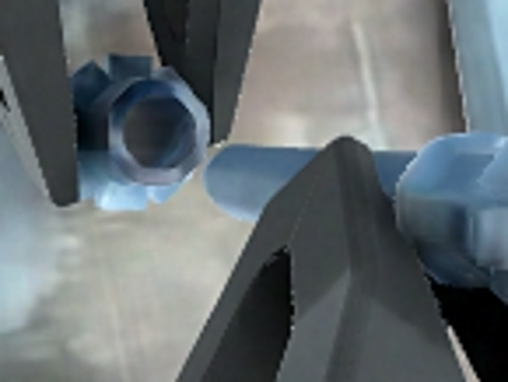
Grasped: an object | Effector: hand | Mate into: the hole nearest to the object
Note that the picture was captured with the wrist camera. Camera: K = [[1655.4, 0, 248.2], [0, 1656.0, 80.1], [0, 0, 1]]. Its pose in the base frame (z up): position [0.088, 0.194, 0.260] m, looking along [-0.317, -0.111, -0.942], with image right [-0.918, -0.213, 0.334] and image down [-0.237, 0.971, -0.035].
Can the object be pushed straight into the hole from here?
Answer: No. Shift the object 5.9 mm up in the image and 9.0 mm toward the camera. Then push it straight in.
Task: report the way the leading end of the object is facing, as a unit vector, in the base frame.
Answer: [0.00, -0.02, -1.00]
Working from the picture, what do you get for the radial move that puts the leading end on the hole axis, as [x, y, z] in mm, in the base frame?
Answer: [10.0, -4.0, 0.0]
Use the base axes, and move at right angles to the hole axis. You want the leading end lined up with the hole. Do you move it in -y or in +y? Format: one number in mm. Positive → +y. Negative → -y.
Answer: -4.0
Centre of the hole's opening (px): (159, 132)
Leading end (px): (224, 177)
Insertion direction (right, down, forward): [-0.33, 0.03, 0.94]
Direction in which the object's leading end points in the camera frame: [-0.33, 0.02, 0.94]
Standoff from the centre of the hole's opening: 1.4 mm
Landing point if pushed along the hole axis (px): (221, 177)
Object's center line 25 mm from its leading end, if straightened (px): (289, 181)
